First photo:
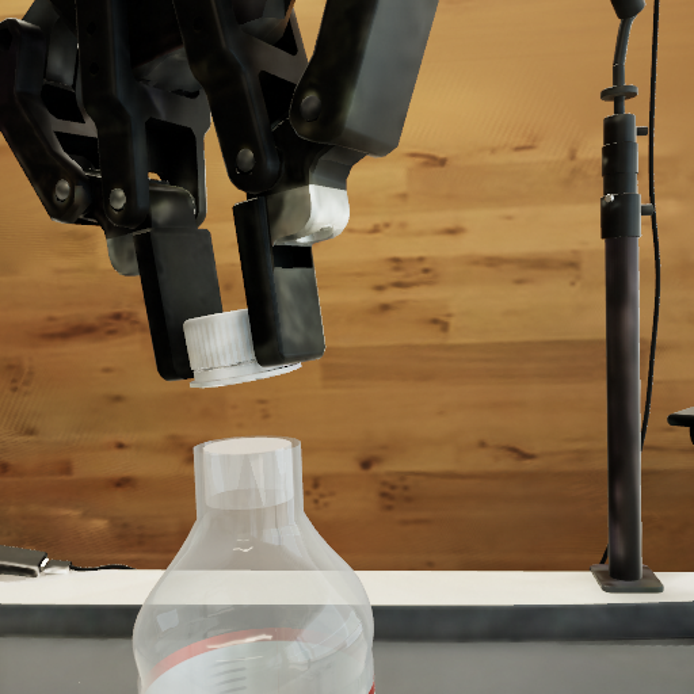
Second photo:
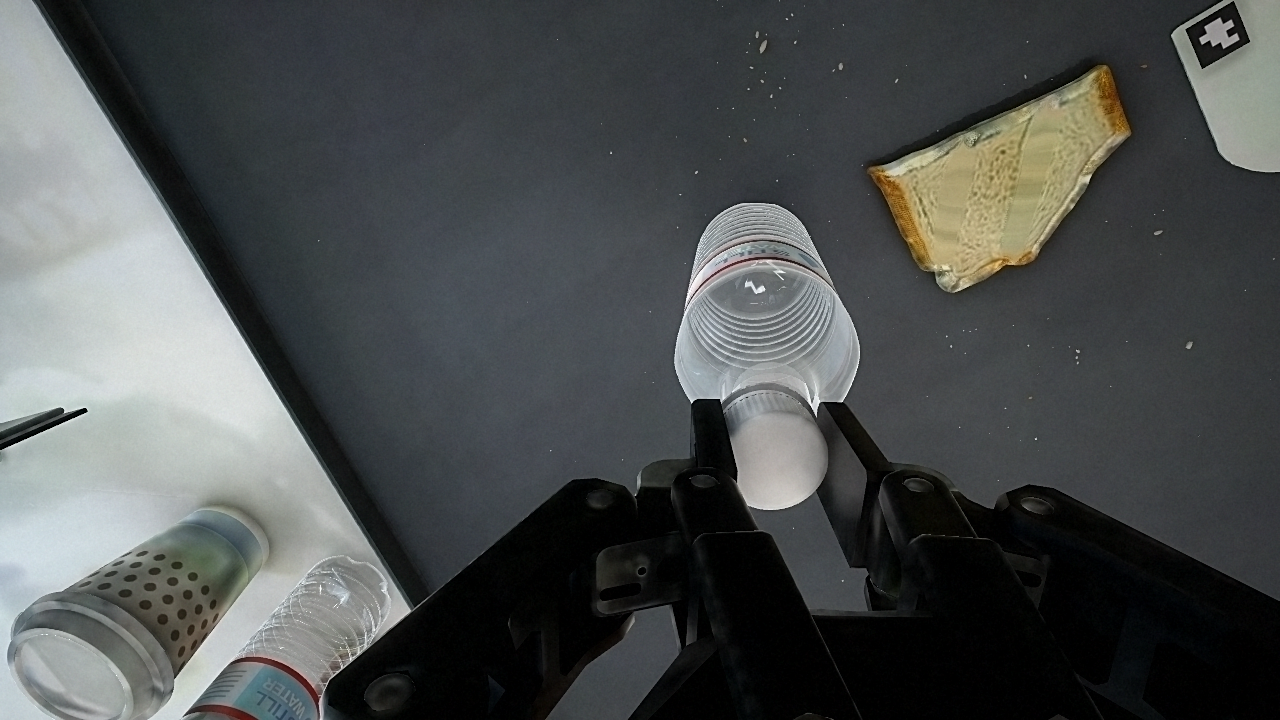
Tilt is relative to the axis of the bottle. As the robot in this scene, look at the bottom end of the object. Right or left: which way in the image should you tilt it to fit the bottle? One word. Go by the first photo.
left
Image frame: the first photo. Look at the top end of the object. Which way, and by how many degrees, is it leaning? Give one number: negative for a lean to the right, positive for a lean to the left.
+8°
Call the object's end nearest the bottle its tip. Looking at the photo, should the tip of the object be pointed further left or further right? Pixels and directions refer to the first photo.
It should be pointed further left.
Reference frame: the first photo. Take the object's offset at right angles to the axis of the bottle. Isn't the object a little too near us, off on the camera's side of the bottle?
Yes
